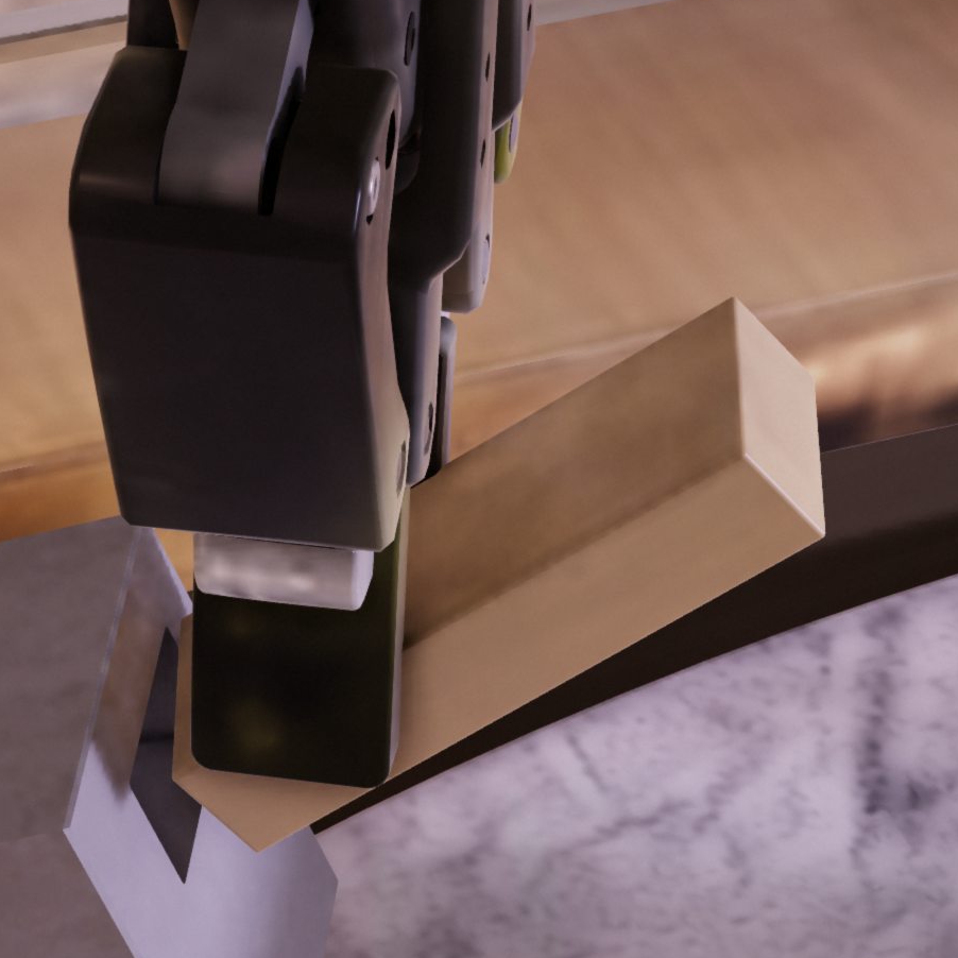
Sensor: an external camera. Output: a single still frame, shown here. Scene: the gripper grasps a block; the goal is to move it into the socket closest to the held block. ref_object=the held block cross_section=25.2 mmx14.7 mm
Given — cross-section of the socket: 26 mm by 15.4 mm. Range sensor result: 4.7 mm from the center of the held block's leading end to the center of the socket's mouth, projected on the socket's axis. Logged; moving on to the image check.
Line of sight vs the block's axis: 62°
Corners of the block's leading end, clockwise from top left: (178, 618), (262, 694), (256, 856), (169, 780)
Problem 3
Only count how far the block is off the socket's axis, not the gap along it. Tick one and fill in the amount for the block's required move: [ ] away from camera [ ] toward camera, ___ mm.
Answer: Toward camera, 1.4 mm
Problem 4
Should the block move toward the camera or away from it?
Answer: toward
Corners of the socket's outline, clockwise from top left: (166, 624), (219, 724), (184, 886), (128, 784)
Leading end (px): (217, 736)
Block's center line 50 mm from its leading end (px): (584, 526)
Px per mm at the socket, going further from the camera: 3.4
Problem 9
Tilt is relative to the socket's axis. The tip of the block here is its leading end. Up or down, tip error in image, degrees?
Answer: Down 16°
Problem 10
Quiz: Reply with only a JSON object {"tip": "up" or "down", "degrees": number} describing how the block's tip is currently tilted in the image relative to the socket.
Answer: {"tip": "down", "degrees": 16}
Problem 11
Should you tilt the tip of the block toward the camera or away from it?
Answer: toward
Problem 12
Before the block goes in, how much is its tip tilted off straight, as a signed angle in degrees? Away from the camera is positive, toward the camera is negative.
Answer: +8°
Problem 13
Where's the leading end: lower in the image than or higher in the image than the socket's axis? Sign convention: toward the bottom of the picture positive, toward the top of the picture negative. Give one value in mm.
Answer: -1.0
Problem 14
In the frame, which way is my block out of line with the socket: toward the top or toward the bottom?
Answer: top
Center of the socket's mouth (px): (175, 754)
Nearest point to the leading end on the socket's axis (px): (214, 745)
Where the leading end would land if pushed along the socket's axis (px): (177, 744)
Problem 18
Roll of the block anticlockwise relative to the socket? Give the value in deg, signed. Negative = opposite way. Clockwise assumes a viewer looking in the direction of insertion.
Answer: 5
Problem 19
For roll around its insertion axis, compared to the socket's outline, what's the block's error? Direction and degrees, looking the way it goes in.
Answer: Counterclockwise 5°
